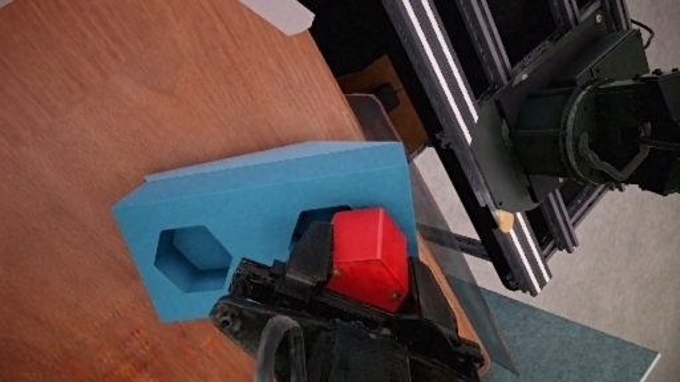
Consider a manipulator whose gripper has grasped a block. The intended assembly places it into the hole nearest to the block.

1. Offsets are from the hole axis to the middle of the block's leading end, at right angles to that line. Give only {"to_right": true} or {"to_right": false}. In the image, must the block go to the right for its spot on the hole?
{"to_right": false}

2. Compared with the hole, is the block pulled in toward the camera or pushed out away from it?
Pulled in

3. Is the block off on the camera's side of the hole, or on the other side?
the camera's side

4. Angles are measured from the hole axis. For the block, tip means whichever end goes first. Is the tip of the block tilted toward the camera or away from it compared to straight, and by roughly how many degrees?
Toward the camera, 6°

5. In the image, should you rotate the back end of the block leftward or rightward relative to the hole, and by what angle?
Rightward, 2°
